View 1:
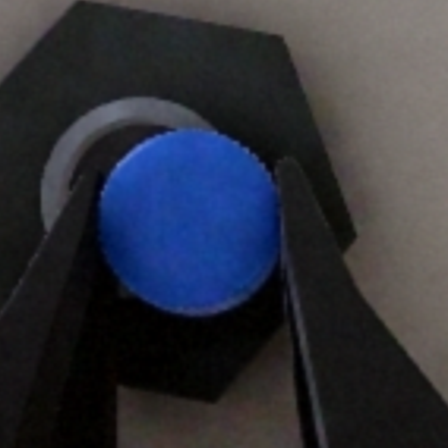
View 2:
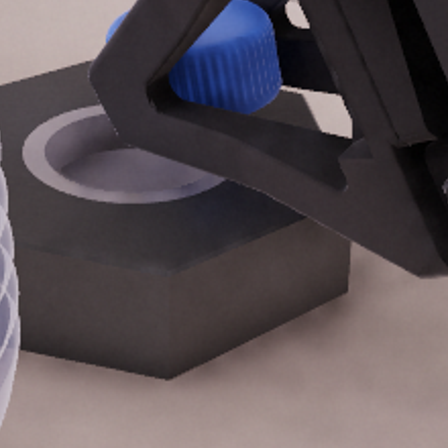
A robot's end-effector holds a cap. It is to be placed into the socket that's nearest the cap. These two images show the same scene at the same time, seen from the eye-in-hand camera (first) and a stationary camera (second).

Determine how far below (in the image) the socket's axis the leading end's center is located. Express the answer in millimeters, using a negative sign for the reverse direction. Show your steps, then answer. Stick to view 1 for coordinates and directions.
Leading end at (195, 228), socket at (139, 197)
Gap along the axis ≈ 10.5 mm
Pushed straight in, it lands at (196, 230)
Its miss has a component of 32.0 px toward the bottom of the picture
Scale that way ≈ 5.41 px/mm
Offset = 32.0 / 5.41 = 5.9 mm
Answer: 5.9
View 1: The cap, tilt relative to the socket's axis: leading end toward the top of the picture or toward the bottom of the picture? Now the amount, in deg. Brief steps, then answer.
Leading end at (195, 228)
10 mm back along its center line: (189, 219)
If it were straight, that would be at (193, 227)
The difference has a component of 8.0 px toward the top of the picture
At about 6.35 px/mm, that's 8.0 / 6.35 = 1.3 mm
Its back end leans asin(1.3 / 10) = 7° that way, so its leading end points toward the bottom of the picture
Answer: Down, 7°
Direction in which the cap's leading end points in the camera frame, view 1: [0.01, 0.29, 0.96]
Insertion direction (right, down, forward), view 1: [-0.06, 0.16, 0.98]
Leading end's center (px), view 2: (199, 90)
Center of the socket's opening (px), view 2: (134, 150)
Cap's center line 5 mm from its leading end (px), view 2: (195, 64)
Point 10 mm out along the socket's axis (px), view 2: (132, 100)
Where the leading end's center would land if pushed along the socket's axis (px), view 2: (199, 141)
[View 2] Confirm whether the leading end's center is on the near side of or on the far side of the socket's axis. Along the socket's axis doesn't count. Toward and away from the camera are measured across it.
Far side
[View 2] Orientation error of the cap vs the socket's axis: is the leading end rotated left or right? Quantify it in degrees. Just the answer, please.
Right, 8°
